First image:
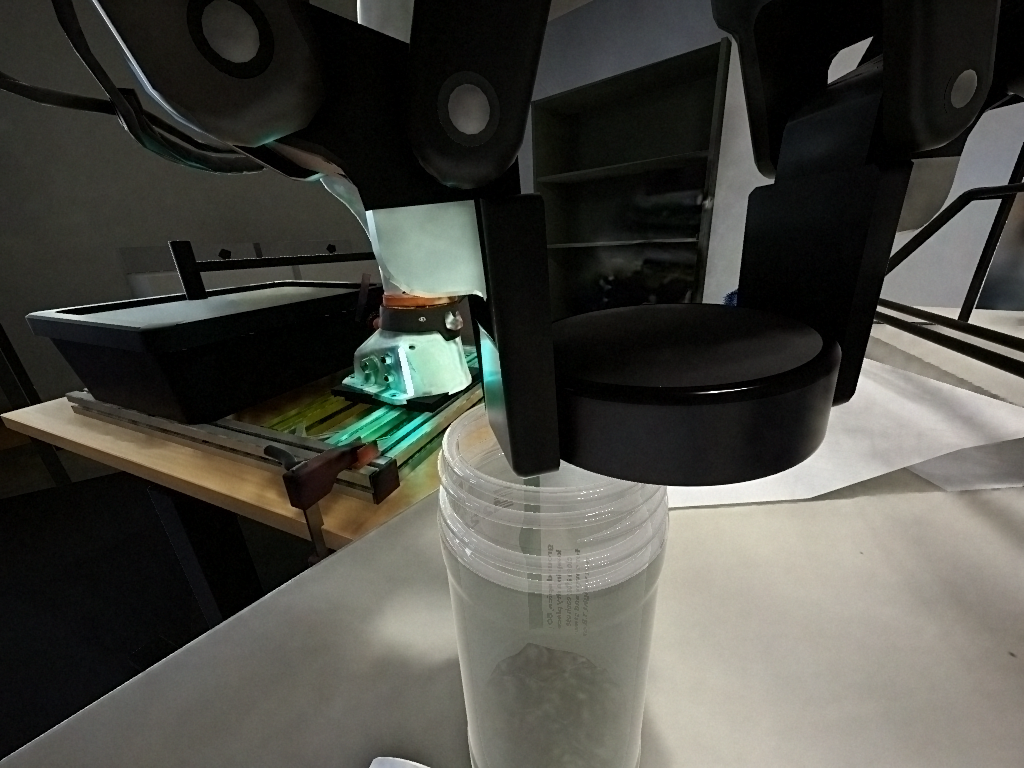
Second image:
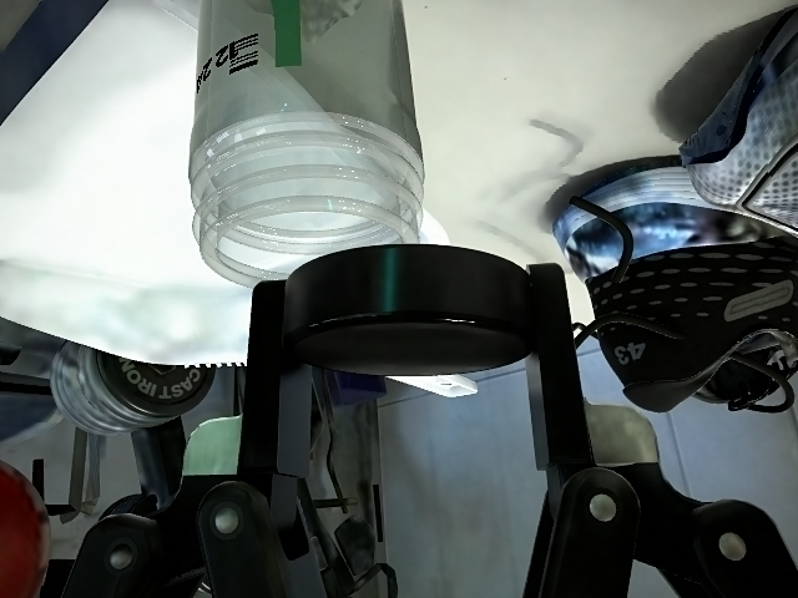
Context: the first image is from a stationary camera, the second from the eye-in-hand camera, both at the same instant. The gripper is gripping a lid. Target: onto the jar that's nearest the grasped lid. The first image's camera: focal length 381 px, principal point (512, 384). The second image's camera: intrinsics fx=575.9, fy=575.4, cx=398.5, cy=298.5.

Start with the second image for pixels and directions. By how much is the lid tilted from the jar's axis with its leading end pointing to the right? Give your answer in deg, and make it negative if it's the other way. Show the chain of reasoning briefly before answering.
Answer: Leading end at (408, 292)
10 mm back along its center line: (409, 339)
If it were straight, that would be at (413, 338)
The difference has a component of 4.0 px to the left
At about 4.98 px/mm, that's 4.0 / 4.98 = 0.8 mm
Its rear end leans asin(0.8 / 10) = 5° that way, so its leading end points to the right
So: +5
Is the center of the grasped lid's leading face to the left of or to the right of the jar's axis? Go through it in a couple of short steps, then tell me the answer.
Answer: Leading end at (408, 292), jar at (312, 258)
Gap along the axis ≈ 6.6 mm
Pushed straight on, it lands at (406, 262)
Its miss has a component of 93.0 px to the right
Scale that way ≈ 4.9 px/mm
Offset = 93.0 / 4.9 = 19.0 mm
So: right
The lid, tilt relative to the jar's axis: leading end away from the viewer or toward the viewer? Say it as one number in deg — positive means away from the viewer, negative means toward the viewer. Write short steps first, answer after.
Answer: Leading end at (408, 292)
10 mm back along its center line: (409, 339)
If it were straight, that would be at (413, 338)
The difference has a component of 0.4 px away from the viewer
At about 1.41 px/mm, that's 0.4 / 1.41 = 0.3 mm
Its rear end leans asin(0.3 / 10) = 2° that way, so its leading end points toward the viewer
So: -2
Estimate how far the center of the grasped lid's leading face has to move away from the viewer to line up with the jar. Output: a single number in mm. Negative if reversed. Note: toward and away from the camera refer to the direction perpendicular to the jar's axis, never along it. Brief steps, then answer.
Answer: The second image: leading end at (408, 292), jar at (312, 258)
The first image: leading end at (654, 401), jar at (549, 429)
Let g be the gap along the axis, d the offset away from the second image's camera, and s the offset to the right in the second image
s ≈ 19.0 mm
In the second image it looks 7.3 mm out along the axis: 0.91 g + 0.41 d - 0.04 s = 7.3
In the first image it looks 5.1 mm out along the axis: 0.89 g - 0.45 d + 0.08 s = 5.1
Solving: g = 6.6 mm, d = 5.1 mm
So: -5.1
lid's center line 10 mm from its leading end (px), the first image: (655, 350)
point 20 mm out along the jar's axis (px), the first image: (548, 331)
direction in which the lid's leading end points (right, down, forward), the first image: [0.12, 0.92, 0.38]
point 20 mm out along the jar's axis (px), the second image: (315, 355)
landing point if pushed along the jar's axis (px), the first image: (651, 433)
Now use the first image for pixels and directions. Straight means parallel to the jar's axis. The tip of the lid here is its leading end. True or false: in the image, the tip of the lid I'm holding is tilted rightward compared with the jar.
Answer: True
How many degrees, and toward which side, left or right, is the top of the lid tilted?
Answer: 4 degrees, left
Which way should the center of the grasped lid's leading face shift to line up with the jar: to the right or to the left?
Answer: left
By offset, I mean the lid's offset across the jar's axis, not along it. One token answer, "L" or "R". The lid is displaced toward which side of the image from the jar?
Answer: R
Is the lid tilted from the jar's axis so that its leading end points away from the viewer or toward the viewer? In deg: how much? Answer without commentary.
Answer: away, 3 deg
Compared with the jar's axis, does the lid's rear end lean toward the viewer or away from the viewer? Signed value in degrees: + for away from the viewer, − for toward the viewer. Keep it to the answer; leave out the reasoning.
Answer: -3
